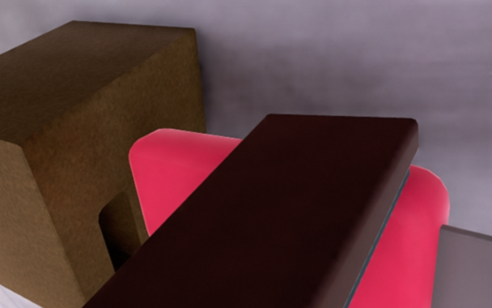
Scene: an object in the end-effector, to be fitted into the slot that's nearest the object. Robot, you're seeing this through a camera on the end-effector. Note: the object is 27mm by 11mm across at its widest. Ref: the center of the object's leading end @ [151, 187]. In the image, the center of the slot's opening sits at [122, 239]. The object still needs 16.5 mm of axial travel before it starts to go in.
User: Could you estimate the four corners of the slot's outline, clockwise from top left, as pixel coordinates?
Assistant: [95, 214], [125, 186], [144, 259], [120, 287]

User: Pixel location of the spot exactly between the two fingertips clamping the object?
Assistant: [345, 234]

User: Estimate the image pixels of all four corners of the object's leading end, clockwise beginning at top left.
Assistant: [121, 146], [156, 128], [176, 221], [146, 242]

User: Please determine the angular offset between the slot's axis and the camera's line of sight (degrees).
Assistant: 55

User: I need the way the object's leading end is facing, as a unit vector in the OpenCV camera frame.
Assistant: [-0.71, -0.21, 0.67]

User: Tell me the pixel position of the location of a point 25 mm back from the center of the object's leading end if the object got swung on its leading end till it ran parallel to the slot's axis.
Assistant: [253, 216]

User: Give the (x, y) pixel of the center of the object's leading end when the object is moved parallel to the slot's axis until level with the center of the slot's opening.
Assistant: [97, 171]

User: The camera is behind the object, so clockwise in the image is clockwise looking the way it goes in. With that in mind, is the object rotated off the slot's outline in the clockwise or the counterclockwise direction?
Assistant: It's rotated off in the clockwise direction.

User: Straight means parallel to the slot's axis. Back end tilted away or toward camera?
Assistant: toward

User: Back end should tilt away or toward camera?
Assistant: away

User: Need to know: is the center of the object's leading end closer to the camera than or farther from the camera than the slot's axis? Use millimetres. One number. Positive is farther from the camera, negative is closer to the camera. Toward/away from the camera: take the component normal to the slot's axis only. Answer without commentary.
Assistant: -20

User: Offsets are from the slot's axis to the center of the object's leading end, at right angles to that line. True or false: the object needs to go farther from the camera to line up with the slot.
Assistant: True

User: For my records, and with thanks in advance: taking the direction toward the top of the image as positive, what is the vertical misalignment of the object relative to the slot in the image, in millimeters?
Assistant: +15 mm
